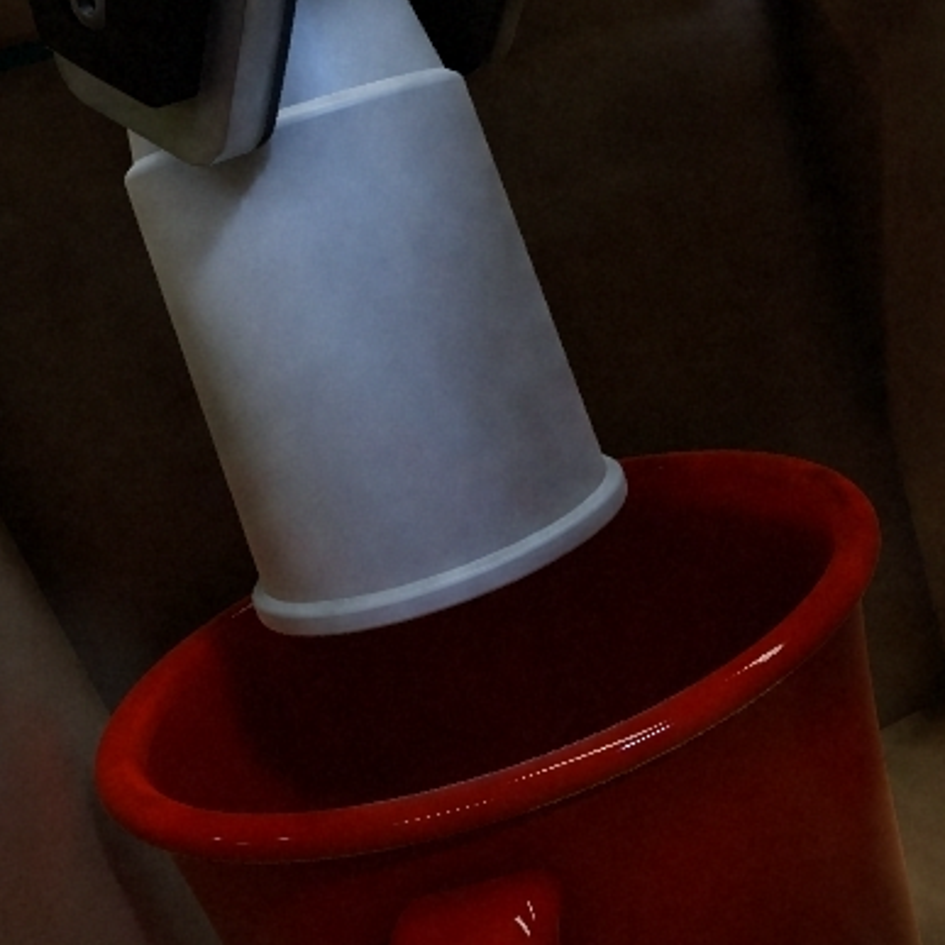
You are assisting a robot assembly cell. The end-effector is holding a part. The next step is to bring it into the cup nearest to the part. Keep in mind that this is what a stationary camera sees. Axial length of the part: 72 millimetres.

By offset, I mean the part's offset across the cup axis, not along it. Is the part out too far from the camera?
Yes

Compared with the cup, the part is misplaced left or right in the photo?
Left

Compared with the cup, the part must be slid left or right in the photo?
Right

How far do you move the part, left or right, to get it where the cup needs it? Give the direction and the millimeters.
2 mm right
